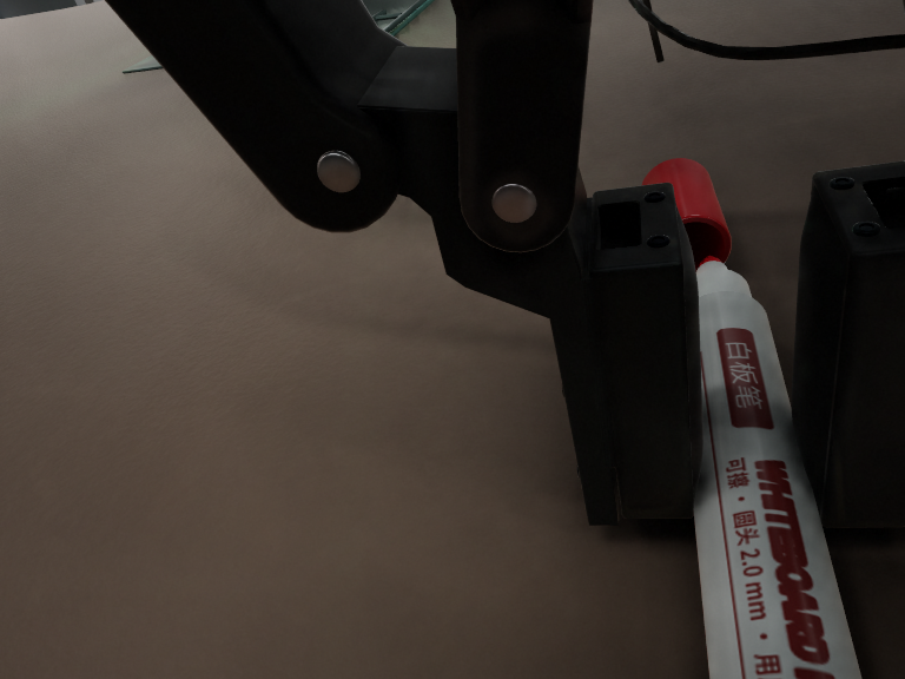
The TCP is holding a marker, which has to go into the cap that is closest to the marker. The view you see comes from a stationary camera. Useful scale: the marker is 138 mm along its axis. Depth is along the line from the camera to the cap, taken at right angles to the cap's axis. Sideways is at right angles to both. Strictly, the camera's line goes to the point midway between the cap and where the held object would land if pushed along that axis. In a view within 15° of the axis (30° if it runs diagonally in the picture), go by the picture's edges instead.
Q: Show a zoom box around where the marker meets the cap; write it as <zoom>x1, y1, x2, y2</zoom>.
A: <zoom>610, 170, 800, 360</zoom>
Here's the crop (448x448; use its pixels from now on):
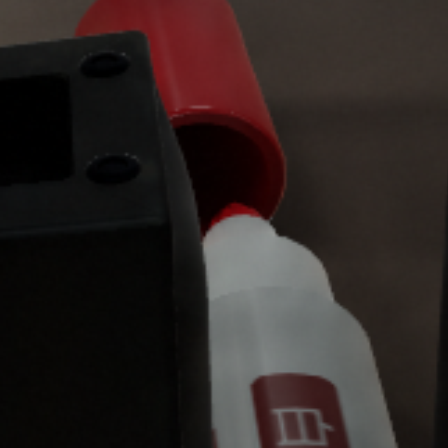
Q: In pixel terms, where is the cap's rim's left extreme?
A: (116, 211)
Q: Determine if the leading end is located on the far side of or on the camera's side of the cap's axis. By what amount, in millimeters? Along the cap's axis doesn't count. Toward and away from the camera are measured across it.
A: Far side, 2.4 mm
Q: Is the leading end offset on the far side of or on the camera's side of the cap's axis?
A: Far side
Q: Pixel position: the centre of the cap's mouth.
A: (192, 189)
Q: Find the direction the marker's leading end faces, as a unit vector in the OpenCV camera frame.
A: [0.18, -0.61, 0.77]
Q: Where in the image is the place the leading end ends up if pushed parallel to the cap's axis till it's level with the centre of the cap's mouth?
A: (230, 200)
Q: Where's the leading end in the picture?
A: (233, 210)
